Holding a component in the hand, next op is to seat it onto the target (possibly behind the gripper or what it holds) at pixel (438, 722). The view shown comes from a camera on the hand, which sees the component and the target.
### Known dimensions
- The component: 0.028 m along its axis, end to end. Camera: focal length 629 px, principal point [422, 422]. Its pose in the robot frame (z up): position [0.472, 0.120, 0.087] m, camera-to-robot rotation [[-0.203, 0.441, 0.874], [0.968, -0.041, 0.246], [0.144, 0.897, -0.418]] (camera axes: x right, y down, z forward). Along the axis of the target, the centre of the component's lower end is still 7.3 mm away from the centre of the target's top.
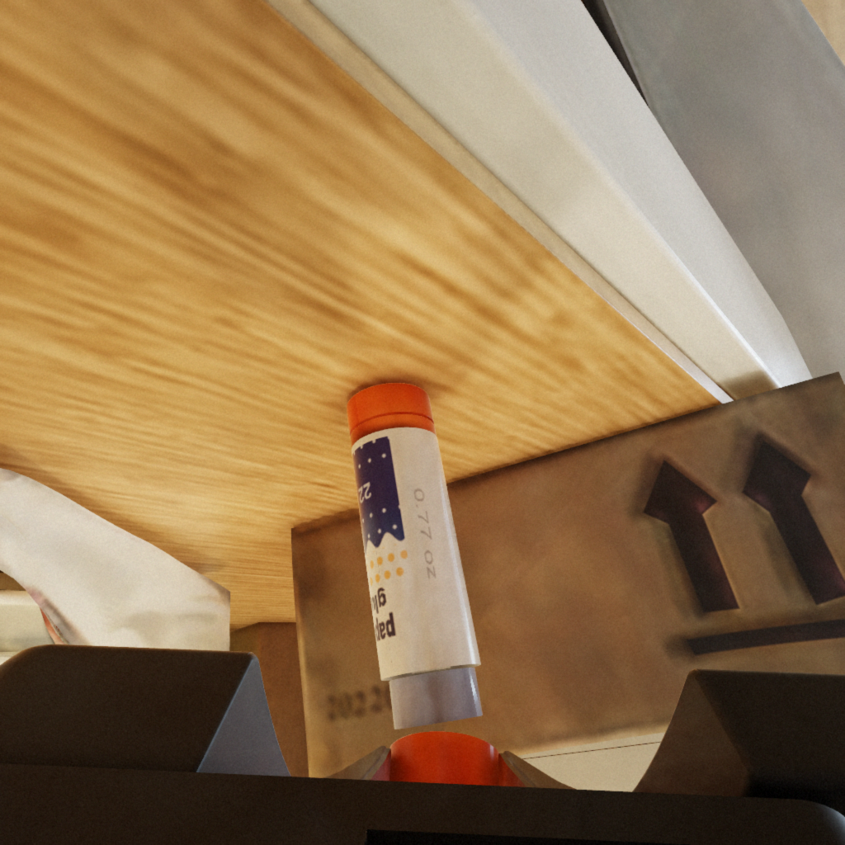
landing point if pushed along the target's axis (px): [439, 722]
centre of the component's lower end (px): [444, 755]
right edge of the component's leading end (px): [500, 757]
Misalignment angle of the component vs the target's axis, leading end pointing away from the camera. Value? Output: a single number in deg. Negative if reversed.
25
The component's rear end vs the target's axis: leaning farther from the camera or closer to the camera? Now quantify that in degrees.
25° closer
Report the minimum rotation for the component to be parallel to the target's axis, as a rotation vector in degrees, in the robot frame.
[-16, 22, 0]
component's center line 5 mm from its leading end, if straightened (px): [447, 779]
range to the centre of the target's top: 17.1 cm
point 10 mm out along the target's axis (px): [445, 768]
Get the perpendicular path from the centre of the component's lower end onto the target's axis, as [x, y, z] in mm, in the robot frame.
[0.3, -0.2, 0.0]
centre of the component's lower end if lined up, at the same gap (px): [443, 755]
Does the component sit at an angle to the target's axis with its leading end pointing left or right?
right
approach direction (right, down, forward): [-0.14, -0.90, 0.42]
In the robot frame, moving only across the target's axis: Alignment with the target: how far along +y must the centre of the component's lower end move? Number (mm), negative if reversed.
-0.2
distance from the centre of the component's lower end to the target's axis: 0.3 mm
